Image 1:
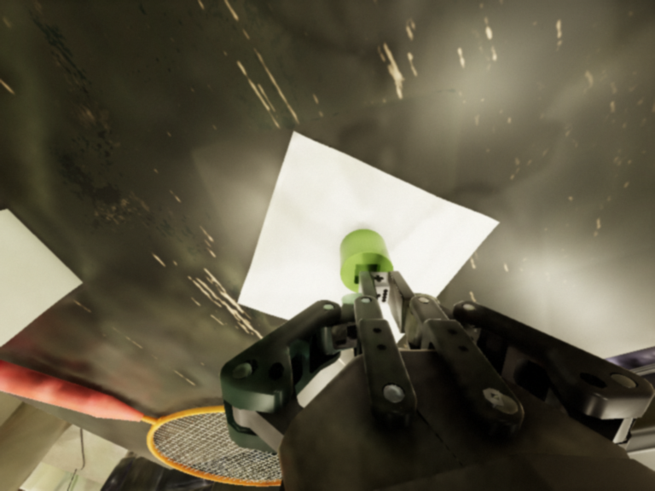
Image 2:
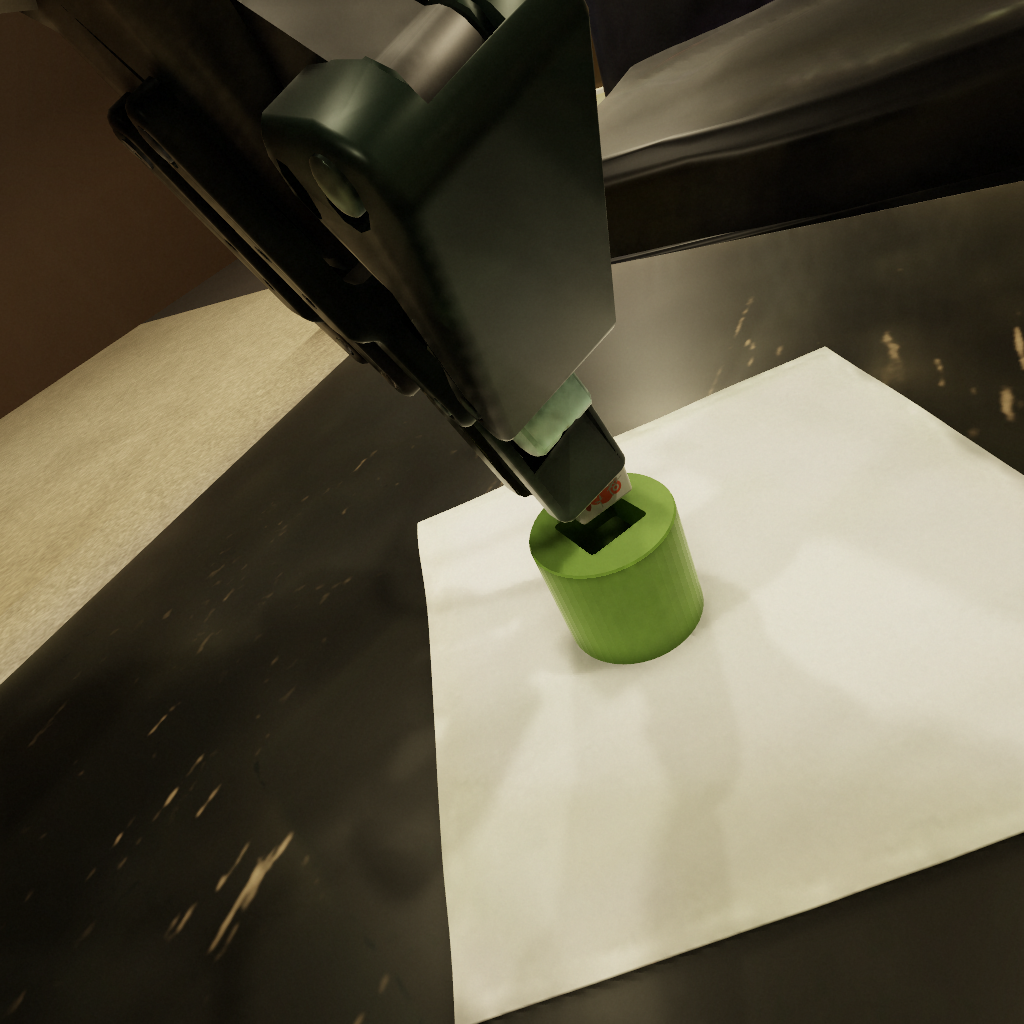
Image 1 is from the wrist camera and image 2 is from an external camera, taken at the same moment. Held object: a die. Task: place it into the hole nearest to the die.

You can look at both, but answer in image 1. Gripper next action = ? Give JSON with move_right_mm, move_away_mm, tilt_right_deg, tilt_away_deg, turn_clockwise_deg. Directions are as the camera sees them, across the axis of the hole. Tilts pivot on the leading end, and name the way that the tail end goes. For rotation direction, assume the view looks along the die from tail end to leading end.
{"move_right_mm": -4.9, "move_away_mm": -4.4, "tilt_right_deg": -1, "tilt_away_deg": 0, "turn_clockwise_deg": -1}

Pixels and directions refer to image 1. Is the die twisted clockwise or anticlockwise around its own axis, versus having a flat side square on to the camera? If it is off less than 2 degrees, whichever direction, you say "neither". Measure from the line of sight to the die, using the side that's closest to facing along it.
Clockwise

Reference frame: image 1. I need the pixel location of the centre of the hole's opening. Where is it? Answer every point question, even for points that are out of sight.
[367, 274]

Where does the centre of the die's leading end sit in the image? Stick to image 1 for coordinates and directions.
[375, 280]

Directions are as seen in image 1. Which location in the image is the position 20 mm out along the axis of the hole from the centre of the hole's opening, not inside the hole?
[370, 293]

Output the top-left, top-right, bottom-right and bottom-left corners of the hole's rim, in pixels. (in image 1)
[355, 264], [380, 264], [377, 284], [354, 283]

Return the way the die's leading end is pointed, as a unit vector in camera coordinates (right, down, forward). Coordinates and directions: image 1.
[0.02, -0.51, 0.86]

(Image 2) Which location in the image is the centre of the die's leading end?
[591, 497]

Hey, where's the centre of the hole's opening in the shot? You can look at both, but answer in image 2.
[599, 520]

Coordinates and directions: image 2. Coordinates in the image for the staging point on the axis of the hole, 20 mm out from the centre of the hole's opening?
[573, 457]

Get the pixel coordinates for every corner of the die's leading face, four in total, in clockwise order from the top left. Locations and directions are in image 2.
[550, 503], [598, 469], [634, 490], [584, 527]

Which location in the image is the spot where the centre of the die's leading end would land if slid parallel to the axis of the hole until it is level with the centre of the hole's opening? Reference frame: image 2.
[594, 505]

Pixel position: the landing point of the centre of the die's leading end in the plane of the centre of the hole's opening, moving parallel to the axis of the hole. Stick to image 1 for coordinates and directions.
[374, 278]
